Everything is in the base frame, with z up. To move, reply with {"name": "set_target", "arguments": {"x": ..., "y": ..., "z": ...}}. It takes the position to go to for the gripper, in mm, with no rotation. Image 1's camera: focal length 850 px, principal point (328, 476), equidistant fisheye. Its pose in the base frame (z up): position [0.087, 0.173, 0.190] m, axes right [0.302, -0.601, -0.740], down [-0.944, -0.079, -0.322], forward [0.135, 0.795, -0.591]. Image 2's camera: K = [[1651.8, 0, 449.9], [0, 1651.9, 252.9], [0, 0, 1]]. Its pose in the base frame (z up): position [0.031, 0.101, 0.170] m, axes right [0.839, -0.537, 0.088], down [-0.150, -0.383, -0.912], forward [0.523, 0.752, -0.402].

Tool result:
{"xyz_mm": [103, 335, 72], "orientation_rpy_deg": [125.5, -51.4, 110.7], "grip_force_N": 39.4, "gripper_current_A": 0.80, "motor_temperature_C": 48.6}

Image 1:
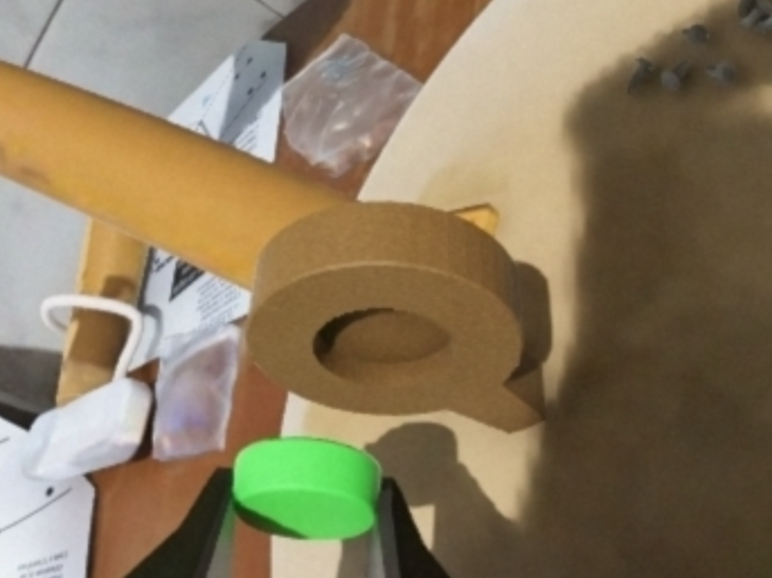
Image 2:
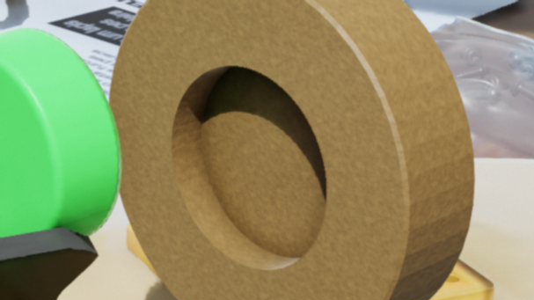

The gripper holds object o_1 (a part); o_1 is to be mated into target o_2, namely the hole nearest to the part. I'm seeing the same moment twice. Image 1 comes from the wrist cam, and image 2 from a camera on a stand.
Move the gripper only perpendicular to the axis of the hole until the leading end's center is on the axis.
{"name": "set_target", "arguments": {"x": 108, "y": 323, "z": 62}}
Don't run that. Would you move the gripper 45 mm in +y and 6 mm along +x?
{"name": "set_target", "arguments": {"x": 109, "y": 380, "z": 72}}
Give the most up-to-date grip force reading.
39.4 N
